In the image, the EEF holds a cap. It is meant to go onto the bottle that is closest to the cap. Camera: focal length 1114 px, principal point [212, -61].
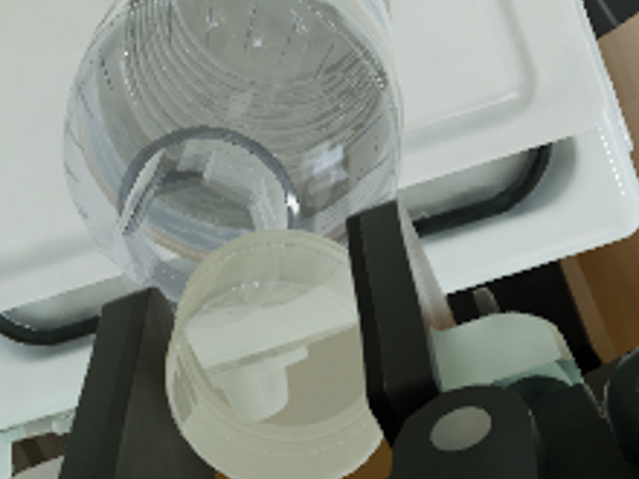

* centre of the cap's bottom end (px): [284, 333]
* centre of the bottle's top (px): [198, 246]
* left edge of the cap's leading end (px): [177, 308]
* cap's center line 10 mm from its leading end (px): [280, 373]
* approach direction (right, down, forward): [0.12, -0.18, 0.98]
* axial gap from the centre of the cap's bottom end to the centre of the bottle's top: 0.0204 m
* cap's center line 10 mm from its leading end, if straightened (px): [279, 378]
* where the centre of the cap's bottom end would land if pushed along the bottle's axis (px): [292, 258]
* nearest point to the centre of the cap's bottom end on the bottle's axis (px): [176, 319]
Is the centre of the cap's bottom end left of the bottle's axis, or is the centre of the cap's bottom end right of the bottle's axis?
right
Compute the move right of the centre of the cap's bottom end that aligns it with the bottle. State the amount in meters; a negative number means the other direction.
-0.0137
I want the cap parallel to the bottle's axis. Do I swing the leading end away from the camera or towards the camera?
towards
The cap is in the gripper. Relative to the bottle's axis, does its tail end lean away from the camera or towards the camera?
towards
